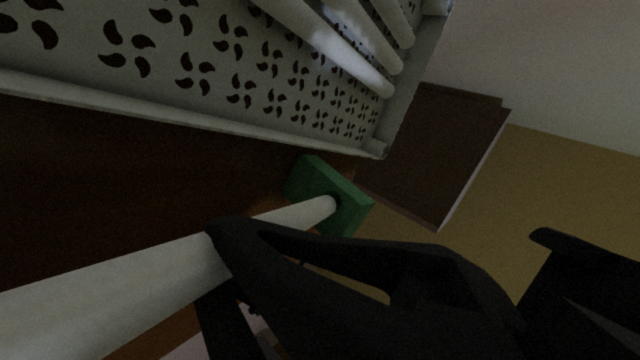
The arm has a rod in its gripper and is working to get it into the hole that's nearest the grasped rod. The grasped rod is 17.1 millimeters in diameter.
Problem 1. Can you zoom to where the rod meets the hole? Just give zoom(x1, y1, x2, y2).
zoom(270, 150, 380, 260)
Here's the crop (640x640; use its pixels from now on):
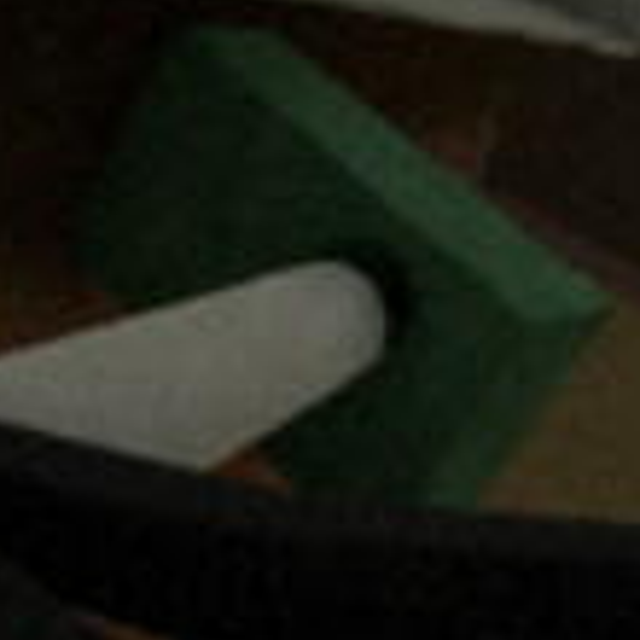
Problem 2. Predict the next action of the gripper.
Swing the rod's rear end 4° up in the image and 17° farther from the camera, pivoting on its leading end. Shift the rod 2.6 mm up in the image and 2.4 mm closer to the camera. Then slide it straight in.
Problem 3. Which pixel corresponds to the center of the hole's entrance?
(358, 297)
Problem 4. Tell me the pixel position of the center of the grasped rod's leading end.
(327, 321)
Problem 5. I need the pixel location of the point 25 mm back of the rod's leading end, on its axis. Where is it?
(269, 348)
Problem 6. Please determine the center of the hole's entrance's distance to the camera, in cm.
19.5 cm
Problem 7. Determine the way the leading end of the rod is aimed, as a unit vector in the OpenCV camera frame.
[0.32, -0.03, 0.95]
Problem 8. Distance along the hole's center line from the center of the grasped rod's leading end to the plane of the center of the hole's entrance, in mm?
5.3 mm
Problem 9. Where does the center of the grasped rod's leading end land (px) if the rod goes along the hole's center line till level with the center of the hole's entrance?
(348, 318)
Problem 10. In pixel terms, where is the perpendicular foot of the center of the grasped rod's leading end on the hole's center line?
(338, 301)
